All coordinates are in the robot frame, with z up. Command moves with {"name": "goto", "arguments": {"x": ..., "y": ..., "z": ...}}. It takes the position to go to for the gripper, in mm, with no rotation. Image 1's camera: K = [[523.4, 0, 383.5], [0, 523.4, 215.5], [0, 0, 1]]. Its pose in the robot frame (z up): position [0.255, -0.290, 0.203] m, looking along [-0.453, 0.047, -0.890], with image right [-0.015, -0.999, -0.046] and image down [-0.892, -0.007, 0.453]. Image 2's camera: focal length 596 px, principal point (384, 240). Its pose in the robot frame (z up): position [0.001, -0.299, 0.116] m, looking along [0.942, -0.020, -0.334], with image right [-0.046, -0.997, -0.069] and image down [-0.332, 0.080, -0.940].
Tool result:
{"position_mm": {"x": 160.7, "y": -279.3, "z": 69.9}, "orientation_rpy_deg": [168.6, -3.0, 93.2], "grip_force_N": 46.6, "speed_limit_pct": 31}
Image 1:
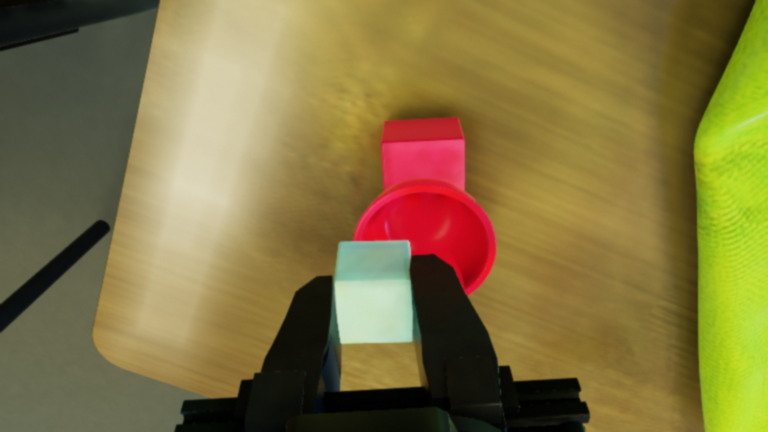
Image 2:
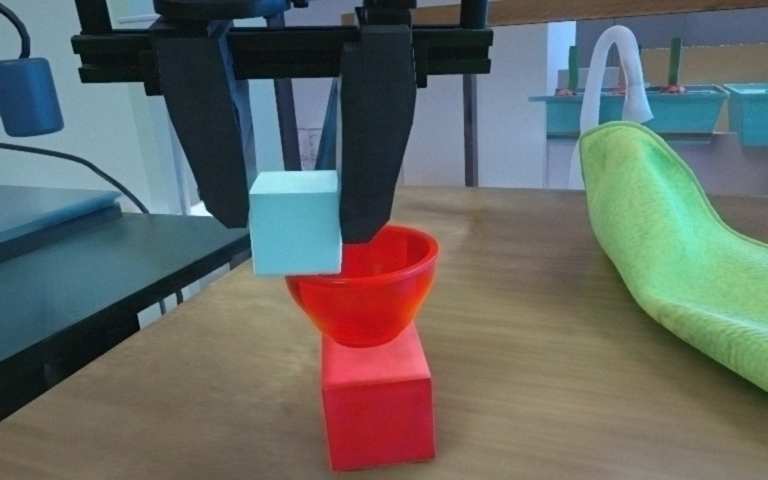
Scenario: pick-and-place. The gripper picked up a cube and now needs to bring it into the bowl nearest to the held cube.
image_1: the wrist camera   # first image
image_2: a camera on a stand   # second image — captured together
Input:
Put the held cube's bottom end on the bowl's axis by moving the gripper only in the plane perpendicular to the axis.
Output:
{"name": "goto", "arguments": {"x": 167.7, "y": -295.6, "z": 69.9}}
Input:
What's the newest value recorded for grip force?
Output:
46.6 N
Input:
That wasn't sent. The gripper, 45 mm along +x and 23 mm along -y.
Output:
{"name": "goto", "arguments": {"x": 205.7, "y": -302.3, "z": 69.9}}
